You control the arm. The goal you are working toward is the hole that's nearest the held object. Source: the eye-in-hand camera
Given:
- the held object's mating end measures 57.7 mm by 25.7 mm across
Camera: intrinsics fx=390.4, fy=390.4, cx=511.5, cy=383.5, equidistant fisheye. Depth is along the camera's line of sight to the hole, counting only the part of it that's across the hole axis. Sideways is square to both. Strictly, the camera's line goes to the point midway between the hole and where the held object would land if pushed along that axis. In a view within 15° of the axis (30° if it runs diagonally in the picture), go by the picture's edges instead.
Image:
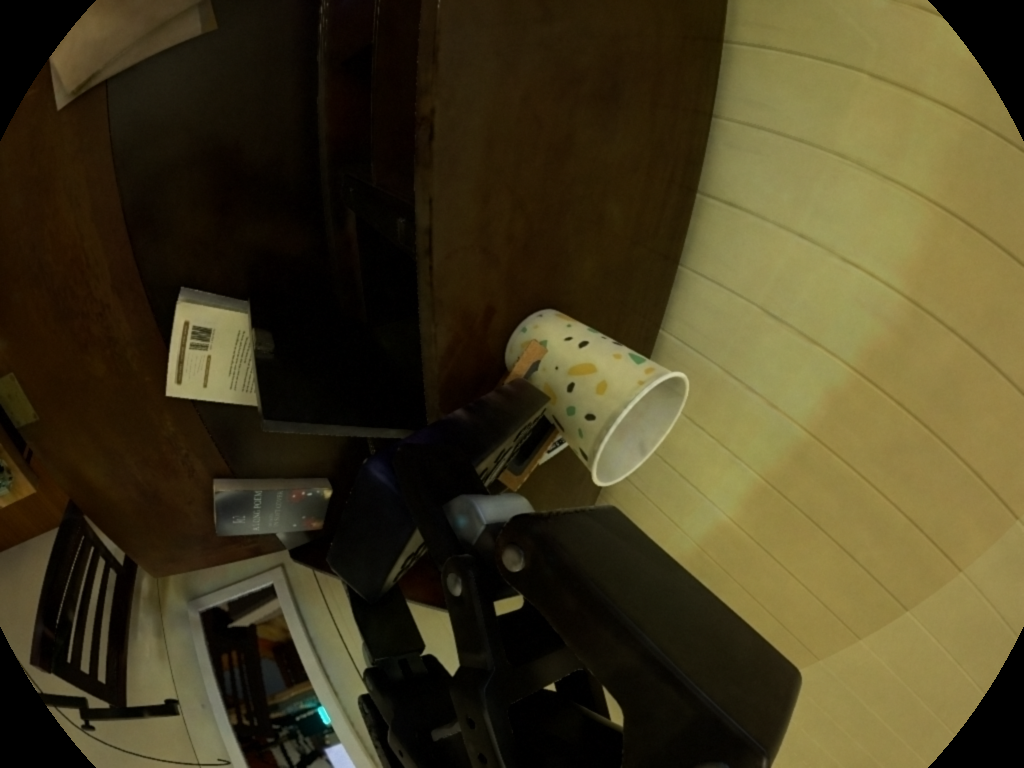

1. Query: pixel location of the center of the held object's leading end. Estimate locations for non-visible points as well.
(513, 422)
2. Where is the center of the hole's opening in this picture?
(527, 419)
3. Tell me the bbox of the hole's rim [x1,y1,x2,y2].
[485, 367, 573, 468]
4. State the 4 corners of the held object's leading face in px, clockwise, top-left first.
(520, 376), (552, 399), (508, 465), (478, 443)
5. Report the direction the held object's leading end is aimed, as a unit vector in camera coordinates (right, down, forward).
[0.33, -0.19, 0.92]
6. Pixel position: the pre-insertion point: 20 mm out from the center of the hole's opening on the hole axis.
(519, 424)
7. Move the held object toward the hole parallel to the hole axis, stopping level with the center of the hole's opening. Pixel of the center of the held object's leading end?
(523, 417)
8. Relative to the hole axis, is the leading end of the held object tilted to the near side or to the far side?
Near side
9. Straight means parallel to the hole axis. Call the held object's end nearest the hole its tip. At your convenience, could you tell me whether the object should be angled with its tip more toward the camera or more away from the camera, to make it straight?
Away
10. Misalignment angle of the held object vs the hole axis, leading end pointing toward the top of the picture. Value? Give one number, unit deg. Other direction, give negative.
4
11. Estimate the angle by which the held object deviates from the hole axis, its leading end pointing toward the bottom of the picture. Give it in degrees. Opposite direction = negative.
-4
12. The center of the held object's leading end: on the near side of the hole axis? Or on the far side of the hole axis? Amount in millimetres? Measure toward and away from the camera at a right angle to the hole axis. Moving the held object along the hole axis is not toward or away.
Far side, 2 mm
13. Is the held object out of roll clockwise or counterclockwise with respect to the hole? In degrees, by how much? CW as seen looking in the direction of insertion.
Counterclockwise, 1°
